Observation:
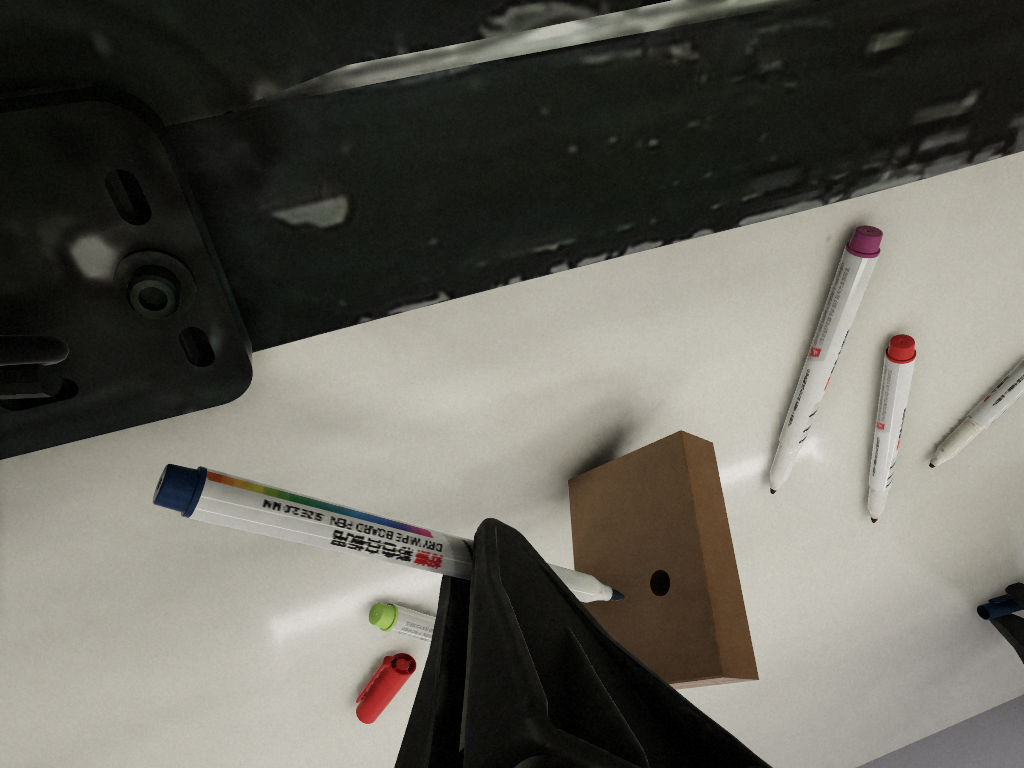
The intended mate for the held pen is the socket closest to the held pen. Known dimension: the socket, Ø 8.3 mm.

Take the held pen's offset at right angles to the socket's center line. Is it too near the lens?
No

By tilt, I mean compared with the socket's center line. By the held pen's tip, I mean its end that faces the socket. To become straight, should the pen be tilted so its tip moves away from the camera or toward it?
It should be tilted so its tip moves away from the camera.

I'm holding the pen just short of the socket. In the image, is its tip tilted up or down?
Down

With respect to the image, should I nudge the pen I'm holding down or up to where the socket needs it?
up

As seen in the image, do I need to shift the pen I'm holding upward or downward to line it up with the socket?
upward
